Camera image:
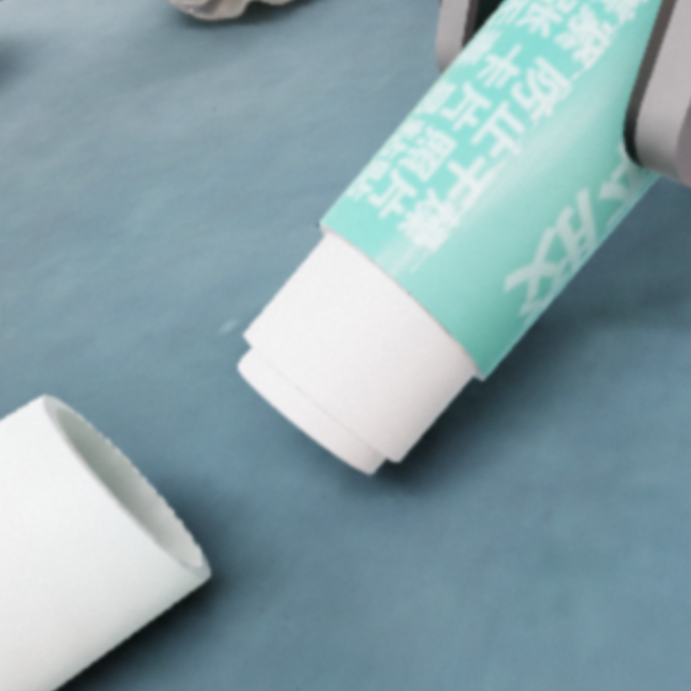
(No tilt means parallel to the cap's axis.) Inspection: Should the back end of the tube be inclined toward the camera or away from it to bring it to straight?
The back end should be inclined 12° away from the camera.

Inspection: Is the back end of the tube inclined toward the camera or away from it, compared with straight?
The back end is inclined 12° toward the camera.

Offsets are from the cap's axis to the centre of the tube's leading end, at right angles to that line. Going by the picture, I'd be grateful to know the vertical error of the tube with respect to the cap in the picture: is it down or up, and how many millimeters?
Down, 4 mm

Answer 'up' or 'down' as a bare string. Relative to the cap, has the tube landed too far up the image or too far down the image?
down

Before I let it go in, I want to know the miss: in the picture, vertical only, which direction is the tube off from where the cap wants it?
Down

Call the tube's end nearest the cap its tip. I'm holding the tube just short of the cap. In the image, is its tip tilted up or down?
Down

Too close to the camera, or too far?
Too close.
